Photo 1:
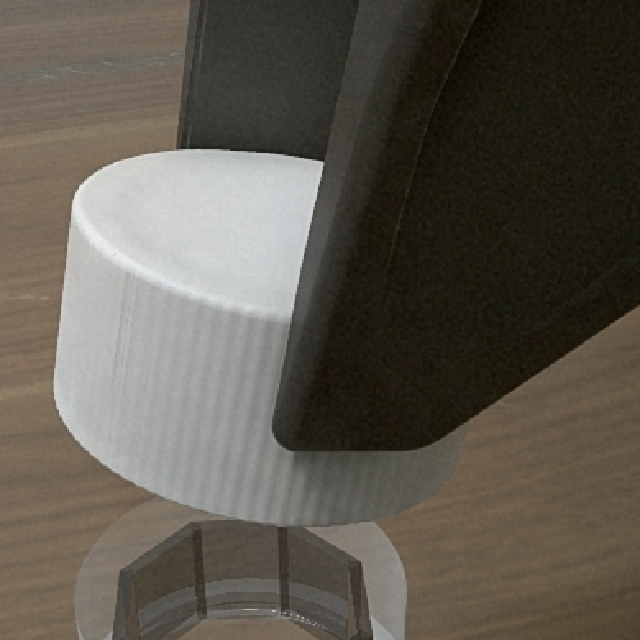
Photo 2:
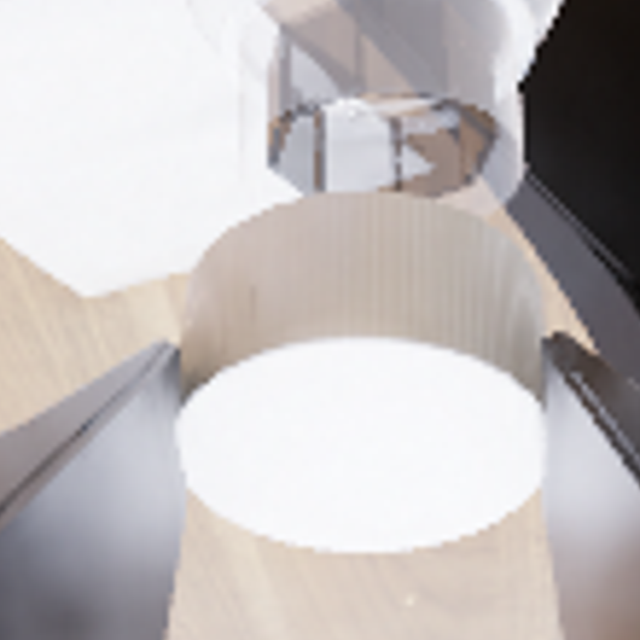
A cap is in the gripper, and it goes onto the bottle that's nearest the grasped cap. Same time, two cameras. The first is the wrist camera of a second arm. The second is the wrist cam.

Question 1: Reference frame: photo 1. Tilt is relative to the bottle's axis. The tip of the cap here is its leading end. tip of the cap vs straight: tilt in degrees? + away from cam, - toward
-3°
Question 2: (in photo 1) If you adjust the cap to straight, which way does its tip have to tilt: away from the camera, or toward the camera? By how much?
Away from the camera, 3 degrees
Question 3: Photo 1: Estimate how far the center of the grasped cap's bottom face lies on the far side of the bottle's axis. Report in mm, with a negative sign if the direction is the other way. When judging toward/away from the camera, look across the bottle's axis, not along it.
3
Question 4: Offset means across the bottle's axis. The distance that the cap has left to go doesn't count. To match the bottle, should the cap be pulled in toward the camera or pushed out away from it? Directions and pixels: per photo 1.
Pulled in
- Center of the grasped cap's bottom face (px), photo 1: (258, 402)
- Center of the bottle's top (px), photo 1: (241, 600)
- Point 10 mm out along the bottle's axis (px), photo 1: (237, 520)
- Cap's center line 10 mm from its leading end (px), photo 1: (276, 303)
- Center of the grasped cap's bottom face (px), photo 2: (363, 310)
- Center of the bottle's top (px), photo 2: (379, 153)
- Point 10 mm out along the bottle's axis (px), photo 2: (381, 230)
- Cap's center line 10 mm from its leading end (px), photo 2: (362, 389)
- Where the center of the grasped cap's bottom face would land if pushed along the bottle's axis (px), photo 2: (360, 139)
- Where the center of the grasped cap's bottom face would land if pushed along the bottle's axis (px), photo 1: (264, 580)
